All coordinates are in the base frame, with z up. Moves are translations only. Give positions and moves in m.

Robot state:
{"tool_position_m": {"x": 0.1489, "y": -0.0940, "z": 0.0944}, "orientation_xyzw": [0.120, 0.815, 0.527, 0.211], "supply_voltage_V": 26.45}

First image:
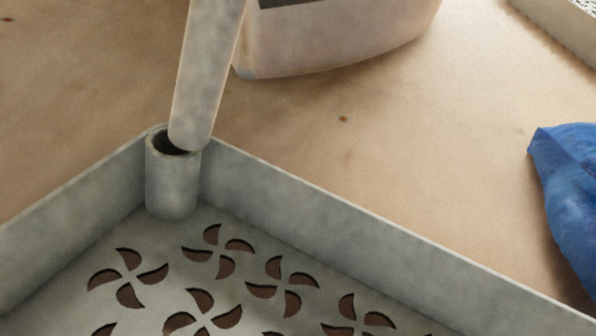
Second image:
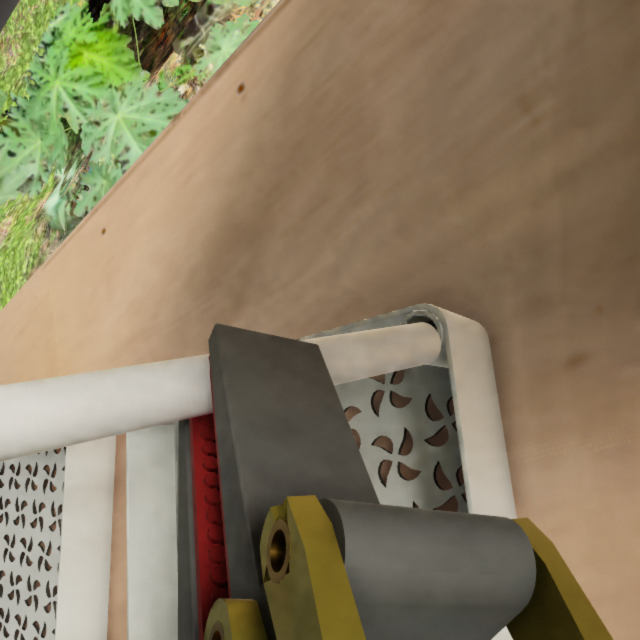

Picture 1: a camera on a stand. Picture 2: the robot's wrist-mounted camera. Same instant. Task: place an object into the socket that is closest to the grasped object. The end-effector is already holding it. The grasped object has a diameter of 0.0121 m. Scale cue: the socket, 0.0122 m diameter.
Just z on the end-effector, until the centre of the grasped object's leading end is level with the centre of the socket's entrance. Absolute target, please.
{"x": 0.1489, "y": -0.0940, "z": 0.0922}
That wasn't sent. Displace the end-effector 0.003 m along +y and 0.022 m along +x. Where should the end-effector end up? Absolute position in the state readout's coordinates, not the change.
{"x": 0.1709, "y": -0.0910, "z": 0.0944}
